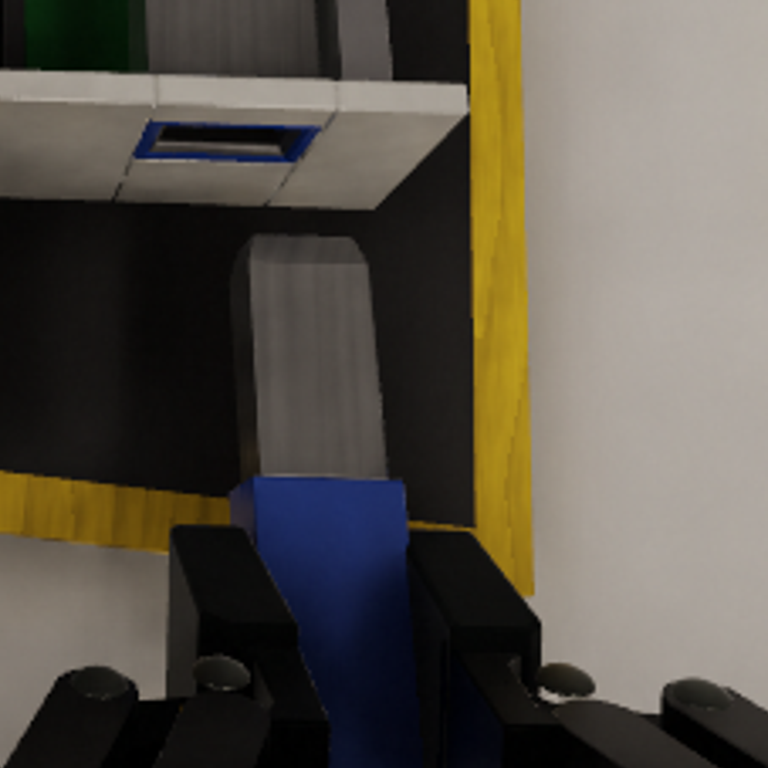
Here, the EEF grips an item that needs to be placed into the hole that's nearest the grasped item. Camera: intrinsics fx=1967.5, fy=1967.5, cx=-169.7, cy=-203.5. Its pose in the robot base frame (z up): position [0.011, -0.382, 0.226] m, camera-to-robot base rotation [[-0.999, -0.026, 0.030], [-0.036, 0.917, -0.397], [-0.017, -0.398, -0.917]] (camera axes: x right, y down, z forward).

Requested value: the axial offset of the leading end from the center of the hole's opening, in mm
9

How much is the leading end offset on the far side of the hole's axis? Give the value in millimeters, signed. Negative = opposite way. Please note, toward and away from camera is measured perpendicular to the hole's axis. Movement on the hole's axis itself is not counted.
5

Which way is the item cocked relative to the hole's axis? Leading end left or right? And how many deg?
1° left

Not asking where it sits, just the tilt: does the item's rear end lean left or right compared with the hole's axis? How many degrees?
1° right

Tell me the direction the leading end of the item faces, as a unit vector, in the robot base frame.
[0.01, -1.00, -0.04]

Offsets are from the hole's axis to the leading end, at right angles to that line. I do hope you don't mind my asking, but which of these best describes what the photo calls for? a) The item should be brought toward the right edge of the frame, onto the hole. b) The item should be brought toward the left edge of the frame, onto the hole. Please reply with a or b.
b

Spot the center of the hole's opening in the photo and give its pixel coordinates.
(225, 143)

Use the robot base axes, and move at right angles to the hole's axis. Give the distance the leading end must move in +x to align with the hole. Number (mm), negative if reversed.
7

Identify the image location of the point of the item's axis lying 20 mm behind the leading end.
(311, 452)

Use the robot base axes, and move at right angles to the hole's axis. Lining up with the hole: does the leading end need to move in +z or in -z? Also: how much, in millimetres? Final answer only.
4 mm +z

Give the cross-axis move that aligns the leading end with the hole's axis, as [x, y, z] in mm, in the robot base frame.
[7.2, -0.1, 3.8]

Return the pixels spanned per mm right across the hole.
10.1

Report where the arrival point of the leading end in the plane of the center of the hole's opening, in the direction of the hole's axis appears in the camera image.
(289, 155)

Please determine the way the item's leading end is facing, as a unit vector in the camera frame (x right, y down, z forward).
[0.03, -0.90, 0.44]

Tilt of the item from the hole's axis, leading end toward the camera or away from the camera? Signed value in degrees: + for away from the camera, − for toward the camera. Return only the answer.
0

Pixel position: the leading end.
(295, 243)
